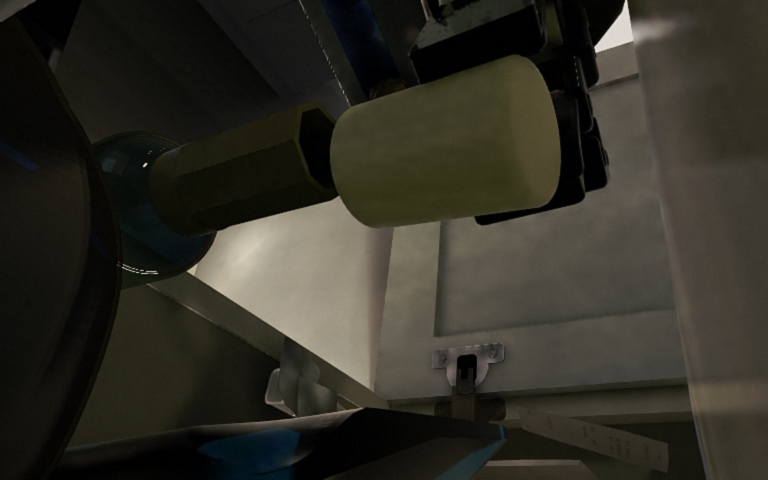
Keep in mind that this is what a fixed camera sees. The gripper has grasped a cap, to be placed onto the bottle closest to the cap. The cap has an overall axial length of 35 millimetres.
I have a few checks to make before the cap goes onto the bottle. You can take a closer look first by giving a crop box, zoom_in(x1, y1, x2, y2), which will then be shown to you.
zoom_in(160, 0, 550, 390)
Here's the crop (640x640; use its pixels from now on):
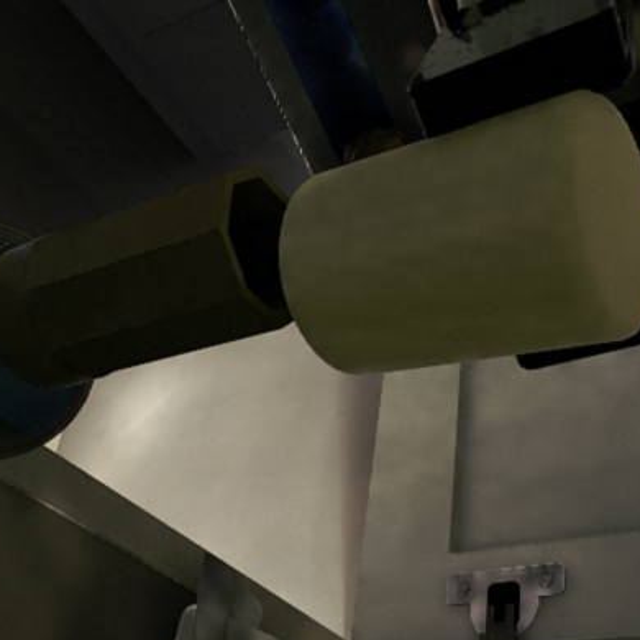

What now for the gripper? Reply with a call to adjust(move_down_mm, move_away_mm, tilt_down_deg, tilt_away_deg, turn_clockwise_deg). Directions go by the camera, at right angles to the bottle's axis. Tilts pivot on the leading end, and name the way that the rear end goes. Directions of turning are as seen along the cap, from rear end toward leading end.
adjust(-5.9, -0.2, -3, 11, 0)
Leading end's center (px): (342, 276)
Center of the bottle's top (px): (270, 245)
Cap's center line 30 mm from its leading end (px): (578, 227)

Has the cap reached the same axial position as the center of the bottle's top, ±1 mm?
No
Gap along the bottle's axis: 8 mm
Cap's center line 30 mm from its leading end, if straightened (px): (590, 207)
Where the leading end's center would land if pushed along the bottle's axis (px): (285, 292)
